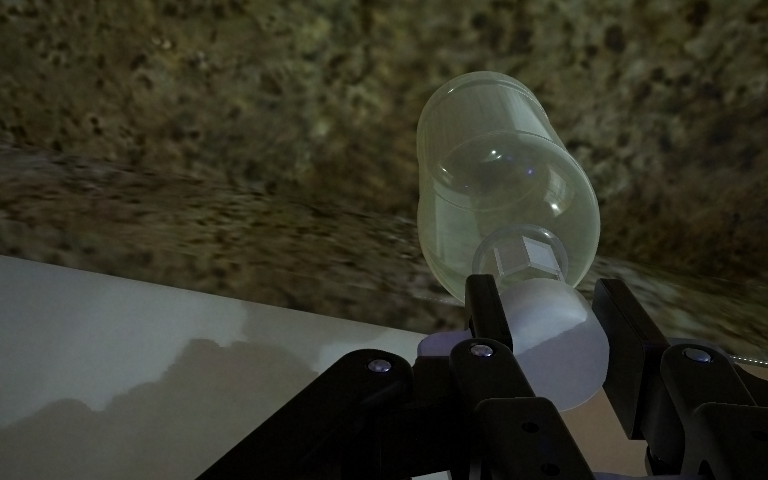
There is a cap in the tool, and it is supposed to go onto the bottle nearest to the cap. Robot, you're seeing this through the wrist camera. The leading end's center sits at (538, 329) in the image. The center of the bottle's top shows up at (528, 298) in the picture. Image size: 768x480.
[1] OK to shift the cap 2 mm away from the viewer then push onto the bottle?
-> Not yet. That move goes the wrong way. Swing the cap's tail end 2° to the left and 9° away from the viewer, pivoting on its leading end. Shift the cap 2 mm toward the viewer. Then push it straight on.
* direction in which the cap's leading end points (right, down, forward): [0.05, -0.28, 0.96]
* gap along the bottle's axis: 13 mm
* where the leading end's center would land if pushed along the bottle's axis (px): (531, 303)
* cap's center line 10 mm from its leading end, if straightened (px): (545, 352)
